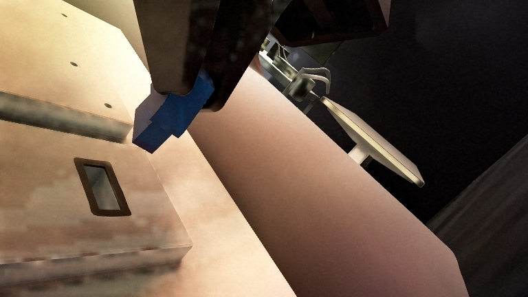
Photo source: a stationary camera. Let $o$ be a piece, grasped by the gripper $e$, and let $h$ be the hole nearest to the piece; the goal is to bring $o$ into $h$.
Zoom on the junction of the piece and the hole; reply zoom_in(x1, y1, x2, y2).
zoom_in(50, 20, 320, 290)
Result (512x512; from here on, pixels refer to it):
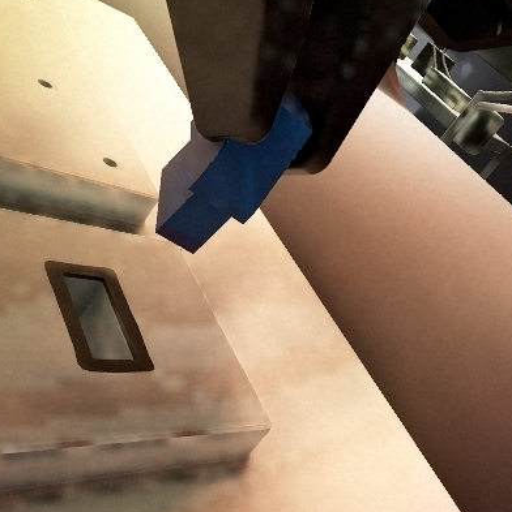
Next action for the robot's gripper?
Tilt the piece's rear end 9° left, pivoting on its leading end. Turn it 21° counterclockwise, as seen from its rear end. Shift the piece 0.8 mm left and 3.8 mm towards the camera. Then slide it straight in.
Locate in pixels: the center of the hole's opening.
(99, 315)
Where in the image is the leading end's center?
(176, 209)
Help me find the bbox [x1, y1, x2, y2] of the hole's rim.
[61, 271, 138, 360]
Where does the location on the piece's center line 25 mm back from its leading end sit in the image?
(283, 101)
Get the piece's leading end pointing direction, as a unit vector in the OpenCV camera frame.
[-0.73, 0.63, 0.26]
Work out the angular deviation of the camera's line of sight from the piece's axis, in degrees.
62°
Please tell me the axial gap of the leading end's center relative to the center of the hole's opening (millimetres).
21.7 mm
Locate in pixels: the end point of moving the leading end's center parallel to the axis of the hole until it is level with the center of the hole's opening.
(111, 305)
